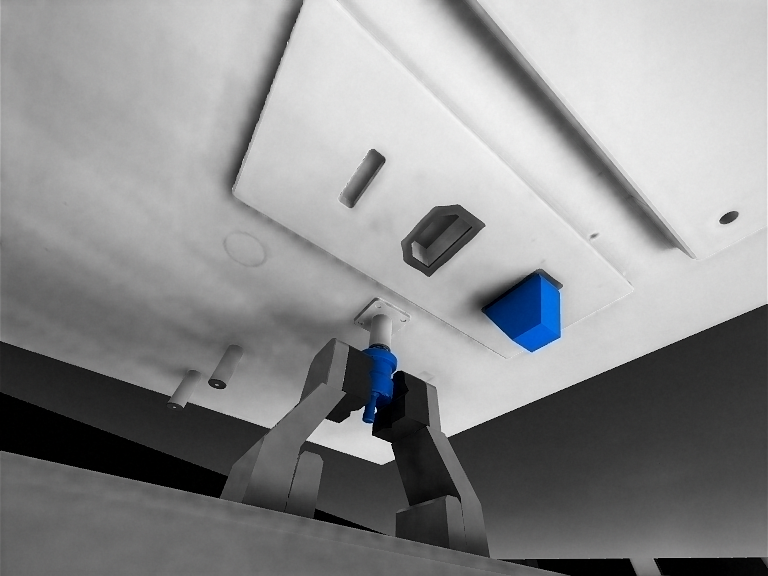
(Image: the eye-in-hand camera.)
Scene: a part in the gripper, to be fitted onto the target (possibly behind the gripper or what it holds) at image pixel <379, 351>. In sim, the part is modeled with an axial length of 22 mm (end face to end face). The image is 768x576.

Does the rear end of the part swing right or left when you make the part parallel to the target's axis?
right

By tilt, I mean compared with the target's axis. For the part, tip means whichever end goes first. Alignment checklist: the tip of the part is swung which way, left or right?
right

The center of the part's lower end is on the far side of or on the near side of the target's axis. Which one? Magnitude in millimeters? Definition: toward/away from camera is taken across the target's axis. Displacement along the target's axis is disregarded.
0.1 mm to the near side

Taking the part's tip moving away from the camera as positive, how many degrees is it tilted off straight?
-4.8°

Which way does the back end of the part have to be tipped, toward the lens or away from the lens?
Toward the lens

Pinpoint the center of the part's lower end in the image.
(377, 358)

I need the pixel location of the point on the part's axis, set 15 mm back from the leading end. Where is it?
(371, 399)

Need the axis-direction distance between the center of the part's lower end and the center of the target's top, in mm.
3.1

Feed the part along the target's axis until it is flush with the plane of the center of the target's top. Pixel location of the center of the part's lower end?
(378, 351)

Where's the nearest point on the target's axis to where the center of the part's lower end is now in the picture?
(378, 358)

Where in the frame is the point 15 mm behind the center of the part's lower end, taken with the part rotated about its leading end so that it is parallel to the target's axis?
(373, 397)

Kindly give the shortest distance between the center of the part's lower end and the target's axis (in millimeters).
0.4
